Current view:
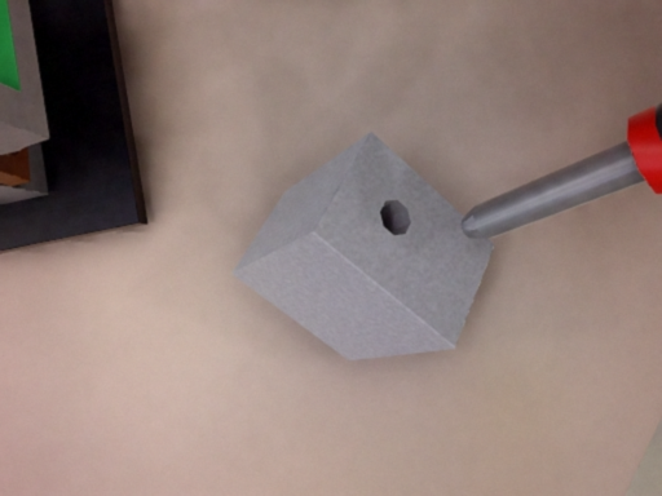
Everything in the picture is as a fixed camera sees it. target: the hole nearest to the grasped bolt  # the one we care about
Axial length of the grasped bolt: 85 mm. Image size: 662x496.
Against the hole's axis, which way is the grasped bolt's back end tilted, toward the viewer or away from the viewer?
Away
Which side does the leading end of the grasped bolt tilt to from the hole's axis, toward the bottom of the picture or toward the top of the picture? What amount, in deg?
1 degree down
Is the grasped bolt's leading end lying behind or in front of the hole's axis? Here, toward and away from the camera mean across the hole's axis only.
Behind
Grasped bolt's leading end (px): (467, 228)
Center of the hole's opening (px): (395, 217)
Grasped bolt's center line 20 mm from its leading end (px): (543, 197)
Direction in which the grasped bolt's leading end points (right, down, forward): [-0.64, 0.30, 0.71]
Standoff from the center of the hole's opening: 18 mm
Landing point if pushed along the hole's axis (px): (418, 246)
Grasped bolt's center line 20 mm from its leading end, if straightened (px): (535, 203)
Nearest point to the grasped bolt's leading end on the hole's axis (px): (442, 196)
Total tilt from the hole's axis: 11 degrees
